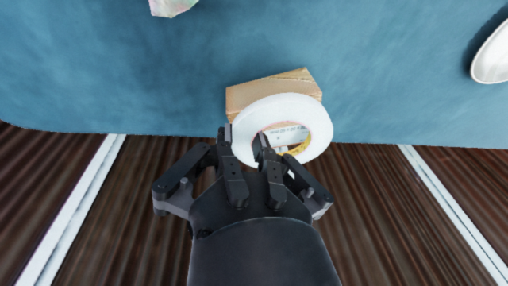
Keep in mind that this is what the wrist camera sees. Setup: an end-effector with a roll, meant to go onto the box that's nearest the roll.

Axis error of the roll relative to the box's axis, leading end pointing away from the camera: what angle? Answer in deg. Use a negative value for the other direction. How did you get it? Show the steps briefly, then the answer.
Leading end at [279, 135]
10 mm back along its center line: [280, 142]
If it were straight, that would be at [280, 141]
The difference has a component of 0.1 px farther from the camera
At about 0.52 px/mm, that's 0.1 / 0.52 = 0.2 mm
Its back end leans asin(0.2 / 10) = 1° that way, so its leading end points closer to the camera
Answer: -1
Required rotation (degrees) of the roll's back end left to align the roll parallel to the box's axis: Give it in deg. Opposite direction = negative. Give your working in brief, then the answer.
Leading end at [279, 135]
10 mm back along its center line: [280, 142]
If it were straight, that would be at [280, 141]
The difference has a component of 0.2 px left
At about 0.84 px/mm, that's 0.2 / 0.84 = 0.2 mm
Its back end leans asin(0.2 / 10) = 1° that way, so its leading end points right
Answer: -1
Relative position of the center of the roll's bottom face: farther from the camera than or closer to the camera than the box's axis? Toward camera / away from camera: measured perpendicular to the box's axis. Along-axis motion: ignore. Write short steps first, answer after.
Leading end at [279, 135], box at [276, 128]
Gap along the axis ≈ 17.8 mm
Pushed straight on, it lands at [277, 125]
Its miss has a component of 3.2 px closer to the camera
Scale that way ≈ 0.52 px/mm
Offset = 3.2 / 0.52 = 6.2 mm
Answer: closer
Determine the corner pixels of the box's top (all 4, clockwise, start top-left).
[224, 113], [323, 92], [318, 140], [243, 154]
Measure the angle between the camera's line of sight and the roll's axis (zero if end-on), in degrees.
51°
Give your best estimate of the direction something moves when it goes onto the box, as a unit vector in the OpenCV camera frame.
[-0.06, -0.77, 0.63]
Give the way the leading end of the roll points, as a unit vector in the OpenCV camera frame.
[-0.04, -0.79, 0.61]
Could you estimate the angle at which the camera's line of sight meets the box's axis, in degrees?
47°
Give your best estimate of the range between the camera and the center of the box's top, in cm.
23.5 cm
